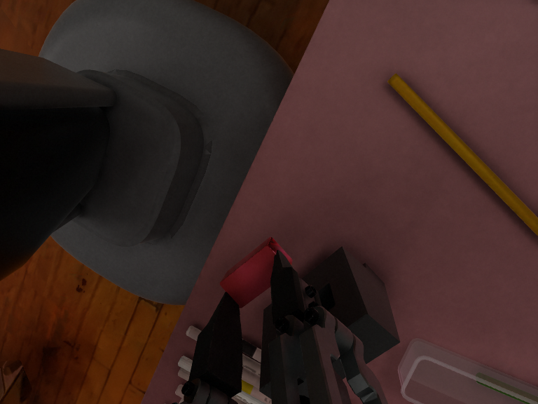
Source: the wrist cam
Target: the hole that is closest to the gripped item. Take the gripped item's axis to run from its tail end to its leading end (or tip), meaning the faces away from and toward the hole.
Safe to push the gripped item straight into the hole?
Not yet. Tilt the gripped item's tail end 9° toward the bottom of the picture and 9° toward the viewer, pivoting on its leading end. Shift the gripped item 3 mm away from the viewer. Then push it straight in.

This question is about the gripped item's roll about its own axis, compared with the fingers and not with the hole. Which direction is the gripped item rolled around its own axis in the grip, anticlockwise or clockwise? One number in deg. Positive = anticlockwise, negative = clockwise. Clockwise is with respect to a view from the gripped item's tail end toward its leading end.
-1

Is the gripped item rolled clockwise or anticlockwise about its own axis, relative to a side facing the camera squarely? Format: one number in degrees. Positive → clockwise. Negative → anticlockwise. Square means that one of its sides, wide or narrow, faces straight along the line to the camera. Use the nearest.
27
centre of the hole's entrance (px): (305, 313)
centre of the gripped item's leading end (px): (267, 284)
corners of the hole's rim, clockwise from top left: (280, 320), (329, 282), (335, 305), (280, 345)
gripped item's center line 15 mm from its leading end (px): (250, 266)
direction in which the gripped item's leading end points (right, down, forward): [0.66, 0.75, 0.07]
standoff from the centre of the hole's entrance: 34 mm
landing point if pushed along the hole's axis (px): (307, 316)
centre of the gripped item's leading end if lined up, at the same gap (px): (266, 282)
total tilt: 12°
